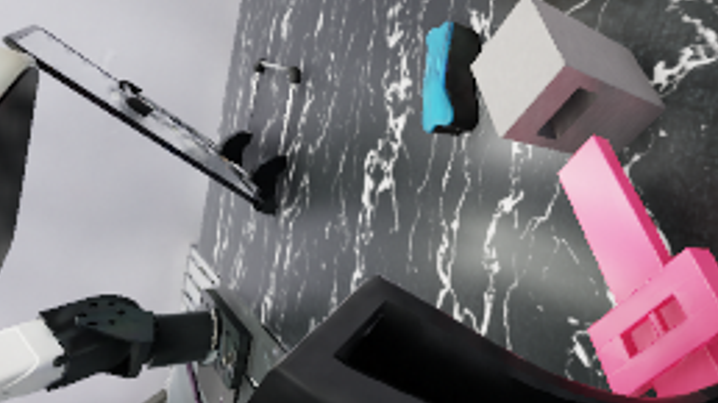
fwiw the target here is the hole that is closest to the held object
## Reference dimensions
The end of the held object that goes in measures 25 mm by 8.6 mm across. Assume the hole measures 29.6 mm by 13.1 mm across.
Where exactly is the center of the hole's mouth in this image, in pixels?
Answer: (567, 115)
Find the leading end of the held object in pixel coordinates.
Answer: (581, 156)
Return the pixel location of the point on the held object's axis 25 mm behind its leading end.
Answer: (604, 201)
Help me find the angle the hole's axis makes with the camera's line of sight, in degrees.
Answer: 54
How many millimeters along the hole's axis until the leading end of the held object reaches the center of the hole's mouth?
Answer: 15.4 mm
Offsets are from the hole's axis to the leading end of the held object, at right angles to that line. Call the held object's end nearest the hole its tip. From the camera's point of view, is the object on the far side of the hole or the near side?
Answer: The far side
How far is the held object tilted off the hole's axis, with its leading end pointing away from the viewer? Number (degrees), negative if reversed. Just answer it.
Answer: 5
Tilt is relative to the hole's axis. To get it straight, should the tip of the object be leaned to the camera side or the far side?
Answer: Lean it 5° to the camera side.
